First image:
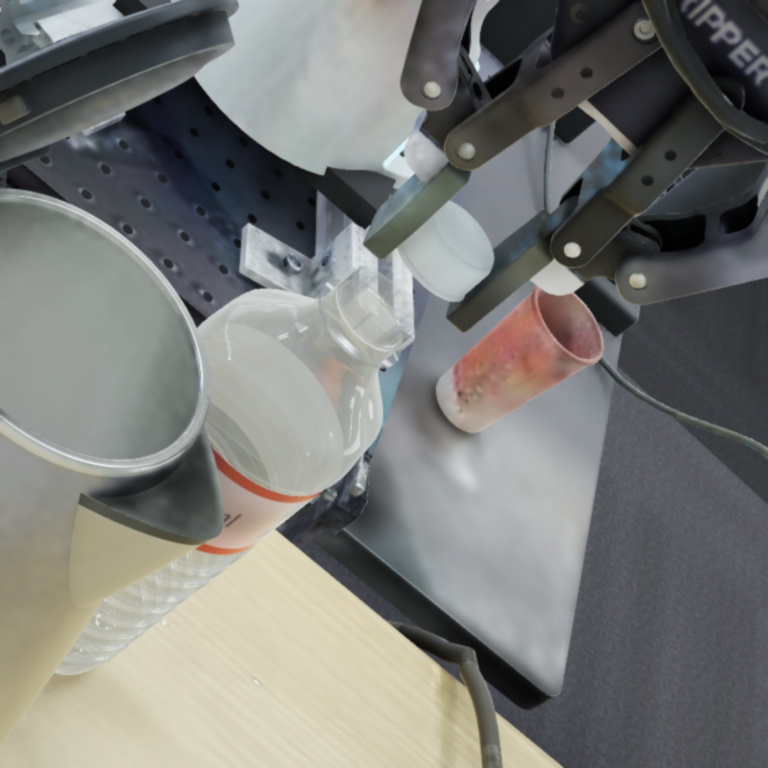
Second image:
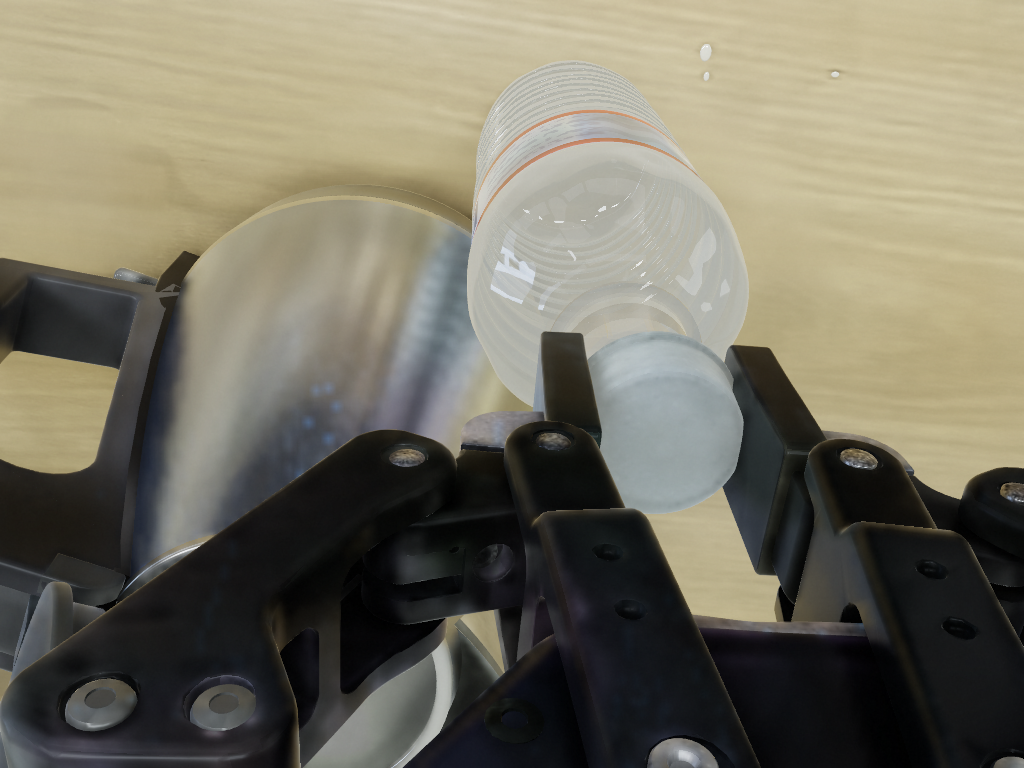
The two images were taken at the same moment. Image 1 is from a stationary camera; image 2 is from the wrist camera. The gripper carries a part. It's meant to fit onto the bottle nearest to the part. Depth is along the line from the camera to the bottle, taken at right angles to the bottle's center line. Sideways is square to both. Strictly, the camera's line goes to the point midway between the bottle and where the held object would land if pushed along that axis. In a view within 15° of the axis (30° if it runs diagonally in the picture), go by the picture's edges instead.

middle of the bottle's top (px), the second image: (630, 381)
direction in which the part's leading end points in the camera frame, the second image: [-0.02, -0.44, 0.90]
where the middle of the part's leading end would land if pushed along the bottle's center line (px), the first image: (390, 296)
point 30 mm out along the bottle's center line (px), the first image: (456, 240)
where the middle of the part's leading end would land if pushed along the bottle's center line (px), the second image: (637, 364)
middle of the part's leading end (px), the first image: (432, 259)
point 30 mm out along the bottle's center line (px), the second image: (652, 464)
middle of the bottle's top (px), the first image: (386, 301)
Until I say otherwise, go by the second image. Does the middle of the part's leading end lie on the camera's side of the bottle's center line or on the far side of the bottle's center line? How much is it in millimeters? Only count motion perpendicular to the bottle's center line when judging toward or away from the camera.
3 mm to the camera's side
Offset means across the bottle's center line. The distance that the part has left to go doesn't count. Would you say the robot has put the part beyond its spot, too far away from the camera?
No
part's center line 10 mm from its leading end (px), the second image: (659, 439)
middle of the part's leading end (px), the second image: (650, 410)
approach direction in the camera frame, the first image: [-0.64, 0.53, 0.55]
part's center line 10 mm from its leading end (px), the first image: (456, 239)
